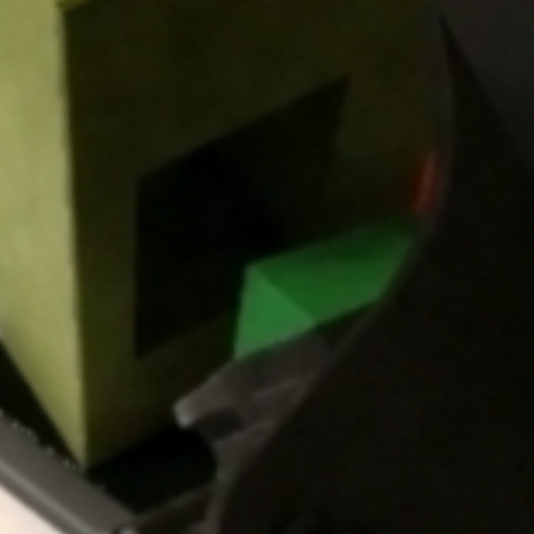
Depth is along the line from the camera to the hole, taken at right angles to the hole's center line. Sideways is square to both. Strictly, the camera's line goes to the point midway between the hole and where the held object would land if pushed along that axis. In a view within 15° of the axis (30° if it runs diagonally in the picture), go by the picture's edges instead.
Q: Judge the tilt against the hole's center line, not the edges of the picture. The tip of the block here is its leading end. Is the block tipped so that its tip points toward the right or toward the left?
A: Its tip points toward the left.

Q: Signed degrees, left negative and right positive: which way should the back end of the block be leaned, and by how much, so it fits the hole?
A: -7°

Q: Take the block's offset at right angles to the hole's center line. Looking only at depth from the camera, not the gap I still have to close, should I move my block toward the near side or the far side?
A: Toward the near side.

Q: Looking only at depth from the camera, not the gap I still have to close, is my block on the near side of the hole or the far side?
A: It's on the far side.

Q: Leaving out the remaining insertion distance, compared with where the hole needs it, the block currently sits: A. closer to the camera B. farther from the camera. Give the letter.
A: B

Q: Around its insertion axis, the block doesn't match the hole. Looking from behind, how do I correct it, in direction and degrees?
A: Counter-clockwise by 14°

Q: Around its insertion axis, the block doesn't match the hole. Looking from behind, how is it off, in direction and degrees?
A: Clockwise by 14°

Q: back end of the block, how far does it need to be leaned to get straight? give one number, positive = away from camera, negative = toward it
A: +14°

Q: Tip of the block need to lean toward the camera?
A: Yes
